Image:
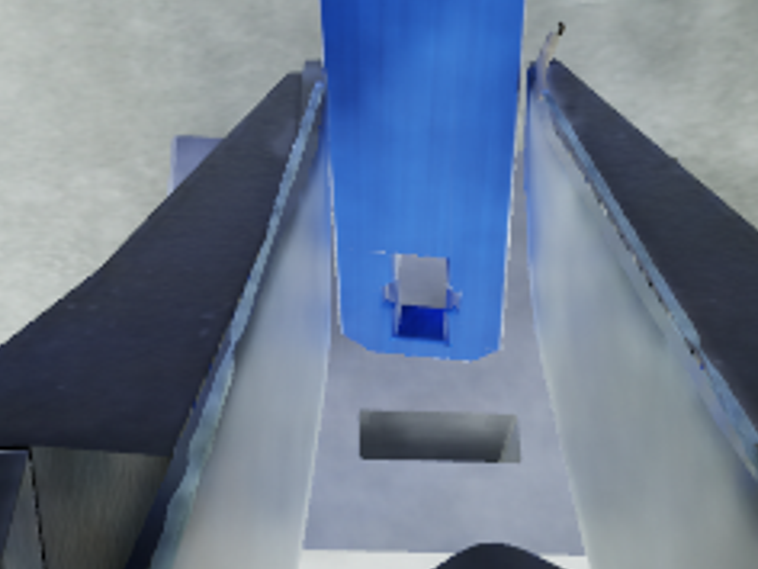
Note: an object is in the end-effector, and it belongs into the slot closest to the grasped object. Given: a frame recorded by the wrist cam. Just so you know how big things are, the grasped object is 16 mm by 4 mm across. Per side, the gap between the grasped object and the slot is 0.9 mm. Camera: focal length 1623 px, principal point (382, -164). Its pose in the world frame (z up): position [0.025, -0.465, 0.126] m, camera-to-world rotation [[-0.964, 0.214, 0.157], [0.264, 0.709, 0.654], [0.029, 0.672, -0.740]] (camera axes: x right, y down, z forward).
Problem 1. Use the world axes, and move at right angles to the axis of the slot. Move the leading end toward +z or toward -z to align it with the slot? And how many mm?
+z, 0.1 mm

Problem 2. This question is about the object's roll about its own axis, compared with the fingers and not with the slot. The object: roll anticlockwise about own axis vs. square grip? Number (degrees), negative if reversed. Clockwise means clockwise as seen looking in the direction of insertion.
-8

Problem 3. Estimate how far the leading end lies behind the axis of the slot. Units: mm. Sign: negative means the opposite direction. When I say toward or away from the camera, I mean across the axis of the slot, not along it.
-1.1

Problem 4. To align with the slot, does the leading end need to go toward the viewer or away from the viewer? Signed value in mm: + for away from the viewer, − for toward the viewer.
+1.1

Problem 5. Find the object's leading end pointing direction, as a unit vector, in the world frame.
[0.25, 0.97, -0.03]

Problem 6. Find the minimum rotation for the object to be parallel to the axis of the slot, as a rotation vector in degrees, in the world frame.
[1, -1, -7]

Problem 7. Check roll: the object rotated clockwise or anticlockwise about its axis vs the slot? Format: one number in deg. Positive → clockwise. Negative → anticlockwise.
+9

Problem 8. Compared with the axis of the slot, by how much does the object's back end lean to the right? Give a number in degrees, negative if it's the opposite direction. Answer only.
-6

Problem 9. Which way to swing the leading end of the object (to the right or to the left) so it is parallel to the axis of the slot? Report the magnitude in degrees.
Left, 6°

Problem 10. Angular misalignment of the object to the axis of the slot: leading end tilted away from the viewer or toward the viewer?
Away

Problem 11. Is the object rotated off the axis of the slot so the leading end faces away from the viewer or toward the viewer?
Away

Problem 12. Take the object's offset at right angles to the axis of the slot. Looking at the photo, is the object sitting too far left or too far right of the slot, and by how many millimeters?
Too far left, 4.2 mm

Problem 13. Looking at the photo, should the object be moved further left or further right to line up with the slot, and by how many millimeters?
Further right, 4.2 mm

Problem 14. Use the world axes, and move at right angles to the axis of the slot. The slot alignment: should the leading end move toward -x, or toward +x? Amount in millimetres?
-x, 4.0 mm
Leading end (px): (422, 340)
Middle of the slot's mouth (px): (439, 436)
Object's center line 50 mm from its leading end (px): (423, 21)
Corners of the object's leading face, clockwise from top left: (361, 315), (488, 328), (485, 365), (355, 351)
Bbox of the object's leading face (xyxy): [355, 315, 488, 365]
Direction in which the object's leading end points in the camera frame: [0.02, 0.72, 0.69]
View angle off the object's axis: 29°
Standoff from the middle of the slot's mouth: 19.4 mm
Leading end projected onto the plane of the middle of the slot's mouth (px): (400, 434)
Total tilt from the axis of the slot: 7°
